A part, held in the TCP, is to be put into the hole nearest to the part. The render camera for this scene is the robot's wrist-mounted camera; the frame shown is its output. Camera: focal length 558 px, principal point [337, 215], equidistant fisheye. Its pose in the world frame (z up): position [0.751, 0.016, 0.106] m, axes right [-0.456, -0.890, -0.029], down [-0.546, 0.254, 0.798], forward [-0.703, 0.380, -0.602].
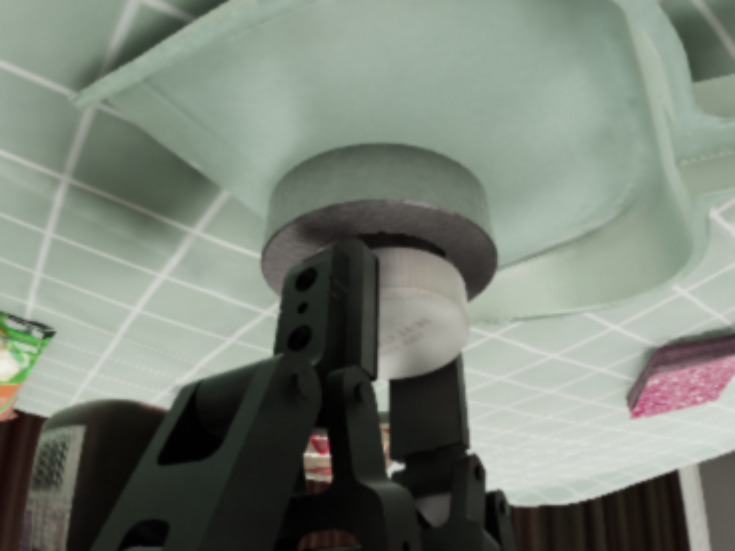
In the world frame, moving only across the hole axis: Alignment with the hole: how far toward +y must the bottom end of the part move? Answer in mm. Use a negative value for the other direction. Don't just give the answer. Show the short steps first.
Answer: Move to the right ≈ -3.5 mm, along [-0.38, -0.92, 0.00]
Move away from the viewer ≈ 0.3 mm, along [-0.92, 0.38, 0.00]
y: -3.5 × -0.92 + 0.3 × 0.38 = 3.3 mm
Final answer: 3.3

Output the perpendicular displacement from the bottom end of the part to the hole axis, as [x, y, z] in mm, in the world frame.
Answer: [1.1, 3.3, 0.0]

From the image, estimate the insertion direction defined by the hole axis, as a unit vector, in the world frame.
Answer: [0.00, 0.00, -1.00]

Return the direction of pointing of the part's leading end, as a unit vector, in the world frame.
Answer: [-0.15, 0.06, -0.99]

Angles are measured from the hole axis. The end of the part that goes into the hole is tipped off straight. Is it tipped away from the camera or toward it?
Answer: away

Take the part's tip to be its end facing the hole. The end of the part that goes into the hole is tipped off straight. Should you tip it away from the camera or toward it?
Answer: toward

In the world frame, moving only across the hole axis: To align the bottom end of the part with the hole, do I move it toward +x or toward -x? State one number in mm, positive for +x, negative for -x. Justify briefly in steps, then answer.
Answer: Move to the right ≈ -3.5 mm, along [-0.38, -0.92, 0.00]
Move away from the viewer ≈ 0.3 mm, along [-0.92, 0.38, 0.00]
x: -3.5 × -0.38 + 0.3 × -0.92 = 1.1 mm
Final answer: 1.1

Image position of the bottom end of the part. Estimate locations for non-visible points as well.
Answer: [392, 296]

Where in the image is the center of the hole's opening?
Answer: [379, 275]

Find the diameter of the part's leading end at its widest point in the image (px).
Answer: 146 px

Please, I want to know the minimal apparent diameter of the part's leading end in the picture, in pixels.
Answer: 91 px

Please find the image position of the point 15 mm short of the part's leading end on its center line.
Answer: [393, 340]

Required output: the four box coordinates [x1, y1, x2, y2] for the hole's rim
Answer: [305, 232, 453, 308]

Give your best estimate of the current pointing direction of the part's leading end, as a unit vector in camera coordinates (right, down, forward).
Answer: [0.04, -0.69, 0.72]

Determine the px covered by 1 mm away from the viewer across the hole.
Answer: 1.8

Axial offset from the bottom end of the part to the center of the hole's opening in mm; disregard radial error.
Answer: 7.2 mm

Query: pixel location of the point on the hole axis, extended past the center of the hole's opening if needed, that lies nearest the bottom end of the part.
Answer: [379, 296]

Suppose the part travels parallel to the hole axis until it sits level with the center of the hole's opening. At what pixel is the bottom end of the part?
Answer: [391, 274]
